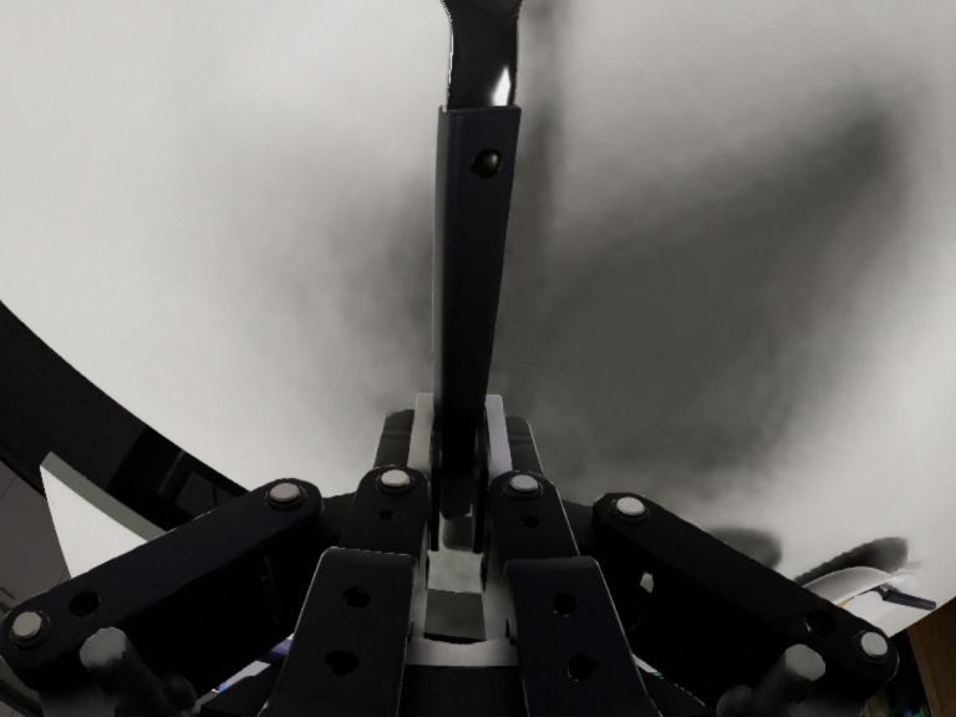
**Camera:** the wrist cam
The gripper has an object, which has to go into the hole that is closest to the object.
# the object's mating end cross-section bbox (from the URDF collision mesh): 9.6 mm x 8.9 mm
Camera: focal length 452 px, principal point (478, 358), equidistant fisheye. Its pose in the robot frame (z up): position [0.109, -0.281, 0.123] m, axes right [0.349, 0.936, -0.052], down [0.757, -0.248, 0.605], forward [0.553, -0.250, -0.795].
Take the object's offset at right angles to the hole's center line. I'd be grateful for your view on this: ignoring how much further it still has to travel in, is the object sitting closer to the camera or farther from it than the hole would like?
farther
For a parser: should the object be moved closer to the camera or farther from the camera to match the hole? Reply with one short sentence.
It should be moved closer to the camera.
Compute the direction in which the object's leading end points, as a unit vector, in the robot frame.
[0.91, -0.42, -0.07]
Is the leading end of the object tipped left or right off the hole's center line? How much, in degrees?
1 degree right
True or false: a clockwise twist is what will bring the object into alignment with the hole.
True
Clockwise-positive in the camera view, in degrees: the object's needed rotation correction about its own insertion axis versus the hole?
29°
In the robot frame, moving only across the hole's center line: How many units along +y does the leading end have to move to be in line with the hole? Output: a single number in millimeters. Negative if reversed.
4
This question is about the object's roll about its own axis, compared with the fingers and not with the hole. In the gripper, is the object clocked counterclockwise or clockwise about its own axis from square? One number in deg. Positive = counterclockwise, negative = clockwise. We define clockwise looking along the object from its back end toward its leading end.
23
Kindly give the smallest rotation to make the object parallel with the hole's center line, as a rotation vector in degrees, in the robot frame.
[-2, -3, -1]
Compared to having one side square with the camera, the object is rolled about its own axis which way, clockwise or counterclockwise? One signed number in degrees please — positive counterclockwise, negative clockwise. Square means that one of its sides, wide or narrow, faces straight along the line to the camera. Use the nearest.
25
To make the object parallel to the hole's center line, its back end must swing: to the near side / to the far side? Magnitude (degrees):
4 degrees to the far side
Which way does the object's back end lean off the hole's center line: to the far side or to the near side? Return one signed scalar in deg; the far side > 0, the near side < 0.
-4
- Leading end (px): (453, 507)
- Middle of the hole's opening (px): (465, 533)
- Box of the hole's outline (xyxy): [442, 514, 487, 552]
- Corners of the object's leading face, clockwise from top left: (434, 500), (461, 492), (472, 513), (444, 523)
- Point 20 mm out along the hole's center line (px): (470, 497)
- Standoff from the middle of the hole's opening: 6 mm
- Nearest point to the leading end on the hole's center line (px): (466, 522)
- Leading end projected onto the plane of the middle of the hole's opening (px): (452, 518)
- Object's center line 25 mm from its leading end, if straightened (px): (457, 455)
